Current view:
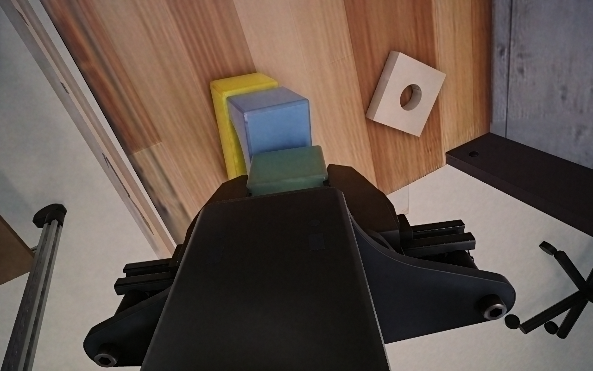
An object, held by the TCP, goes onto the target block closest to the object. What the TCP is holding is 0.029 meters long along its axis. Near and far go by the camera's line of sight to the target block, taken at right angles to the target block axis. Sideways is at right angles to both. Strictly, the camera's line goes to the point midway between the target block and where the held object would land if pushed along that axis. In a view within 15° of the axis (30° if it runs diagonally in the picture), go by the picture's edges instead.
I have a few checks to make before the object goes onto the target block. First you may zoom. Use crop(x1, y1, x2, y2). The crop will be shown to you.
crop(150, 30, 400, 280)
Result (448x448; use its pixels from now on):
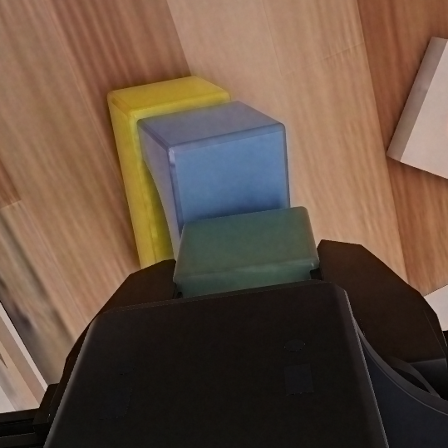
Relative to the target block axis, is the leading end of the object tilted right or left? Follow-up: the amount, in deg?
right, 18°
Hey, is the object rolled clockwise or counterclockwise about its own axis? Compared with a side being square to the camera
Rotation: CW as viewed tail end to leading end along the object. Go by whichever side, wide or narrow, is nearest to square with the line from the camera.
counterclockwise
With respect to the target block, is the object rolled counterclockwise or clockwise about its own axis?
counterclockwise
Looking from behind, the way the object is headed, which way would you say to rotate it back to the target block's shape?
Clockwise.
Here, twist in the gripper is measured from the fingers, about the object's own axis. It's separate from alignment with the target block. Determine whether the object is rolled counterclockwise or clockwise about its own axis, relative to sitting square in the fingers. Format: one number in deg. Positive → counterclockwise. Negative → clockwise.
-1
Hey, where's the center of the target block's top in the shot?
(241, 253)
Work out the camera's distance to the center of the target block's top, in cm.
16.9 cm
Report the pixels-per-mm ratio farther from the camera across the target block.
3.4
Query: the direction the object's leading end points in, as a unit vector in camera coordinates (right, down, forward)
[-0.03, -0.46, 0.89]
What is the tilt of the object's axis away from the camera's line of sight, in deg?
26°
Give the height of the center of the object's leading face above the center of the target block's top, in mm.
7 mm
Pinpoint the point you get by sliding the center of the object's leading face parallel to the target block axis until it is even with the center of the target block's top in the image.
(241, 254)
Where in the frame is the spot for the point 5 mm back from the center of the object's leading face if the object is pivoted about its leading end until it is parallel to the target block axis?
(261, 274)
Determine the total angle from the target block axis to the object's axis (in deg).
22°
